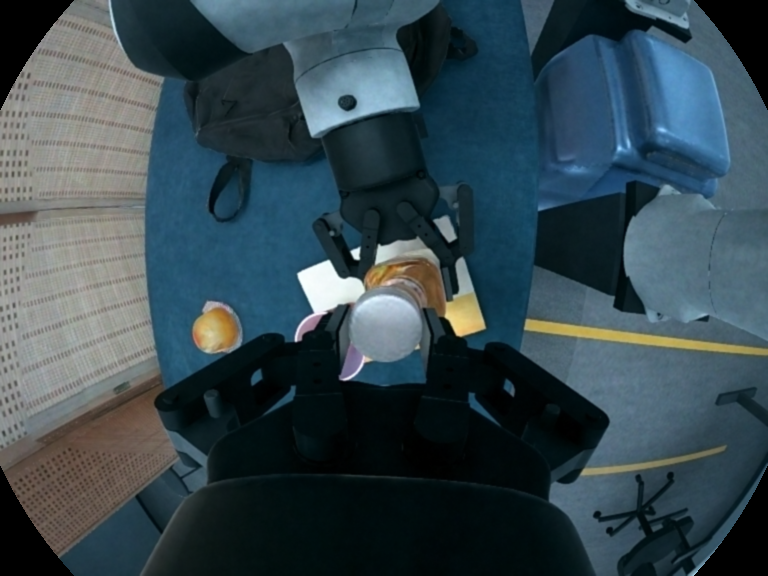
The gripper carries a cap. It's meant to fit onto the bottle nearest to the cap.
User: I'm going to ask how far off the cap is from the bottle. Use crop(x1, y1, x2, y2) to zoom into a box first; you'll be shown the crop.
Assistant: crop(340, 260, 440, 360)
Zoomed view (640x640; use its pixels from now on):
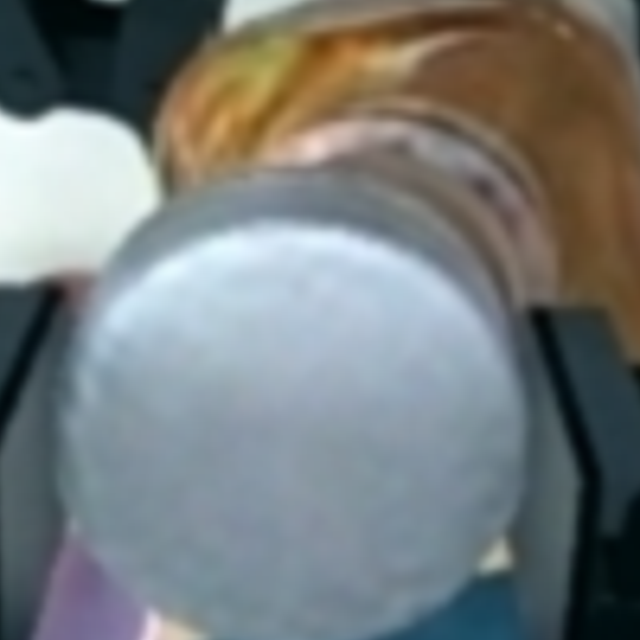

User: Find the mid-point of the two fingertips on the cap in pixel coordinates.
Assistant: (290, 429)

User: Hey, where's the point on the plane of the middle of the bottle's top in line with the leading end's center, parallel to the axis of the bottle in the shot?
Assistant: (341, 308)

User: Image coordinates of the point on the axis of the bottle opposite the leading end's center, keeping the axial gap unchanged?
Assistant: (313, 392)

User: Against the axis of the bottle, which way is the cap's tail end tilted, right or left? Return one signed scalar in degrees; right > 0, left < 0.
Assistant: 11

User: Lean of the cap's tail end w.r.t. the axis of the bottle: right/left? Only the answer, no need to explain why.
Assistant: right

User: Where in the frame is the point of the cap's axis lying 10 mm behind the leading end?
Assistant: (291, 418)

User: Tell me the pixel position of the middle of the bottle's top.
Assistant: (358, 325)

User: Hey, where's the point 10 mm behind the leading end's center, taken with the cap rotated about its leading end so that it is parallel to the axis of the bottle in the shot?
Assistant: (268, 406)

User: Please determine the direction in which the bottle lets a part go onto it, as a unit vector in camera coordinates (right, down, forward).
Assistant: [0.21, -0.18, 0.96]

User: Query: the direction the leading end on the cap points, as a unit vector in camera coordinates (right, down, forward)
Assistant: [0.02, -0.28, 0.96]

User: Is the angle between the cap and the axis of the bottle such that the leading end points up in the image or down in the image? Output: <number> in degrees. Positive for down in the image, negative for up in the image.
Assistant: -6

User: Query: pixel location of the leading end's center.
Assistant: (293, 372)

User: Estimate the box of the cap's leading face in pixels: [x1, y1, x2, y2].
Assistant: [75, 162, 510, 565]

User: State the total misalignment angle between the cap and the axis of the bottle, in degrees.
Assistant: 12°
